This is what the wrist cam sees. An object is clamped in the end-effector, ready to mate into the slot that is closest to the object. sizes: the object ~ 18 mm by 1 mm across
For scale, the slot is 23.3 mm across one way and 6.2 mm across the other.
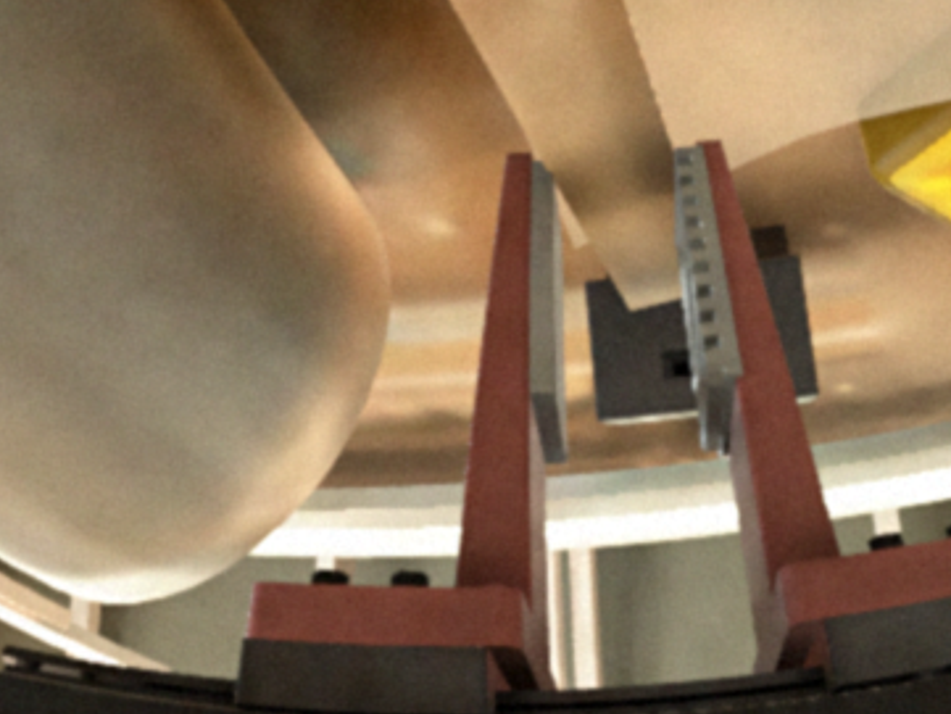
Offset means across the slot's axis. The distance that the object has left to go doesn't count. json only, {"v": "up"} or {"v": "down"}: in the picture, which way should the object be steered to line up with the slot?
{"v": "down"}
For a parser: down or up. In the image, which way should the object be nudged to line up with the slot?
down
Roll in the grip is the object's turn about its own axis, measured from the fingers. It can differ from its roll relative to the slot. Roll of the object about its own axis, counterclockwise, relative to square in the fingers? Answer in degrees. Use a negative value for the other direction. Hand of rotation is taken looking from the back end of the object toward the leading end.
7
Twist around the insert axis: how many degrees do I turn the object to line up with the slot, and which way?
7°, clockwise
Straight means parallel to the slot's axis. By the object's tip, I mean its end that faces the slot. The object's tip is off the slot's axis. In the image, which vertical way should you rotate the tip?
Up
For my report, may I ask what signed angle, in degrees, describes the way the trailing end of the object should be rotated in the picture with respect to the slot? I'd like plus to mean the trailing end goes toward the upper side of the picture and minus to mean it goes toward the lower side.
-12°
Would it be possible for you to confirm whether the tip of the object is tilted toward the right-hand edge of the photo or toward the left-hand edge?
It is tilted toward the right-hand edge.
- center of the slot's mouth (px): [713, 359]
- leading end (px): [674, 296]
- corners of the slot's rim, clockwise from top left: [660, 352], [763, 339], [766, 366], [663, 379]
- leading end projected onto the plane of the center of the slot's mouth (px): [684, 315]
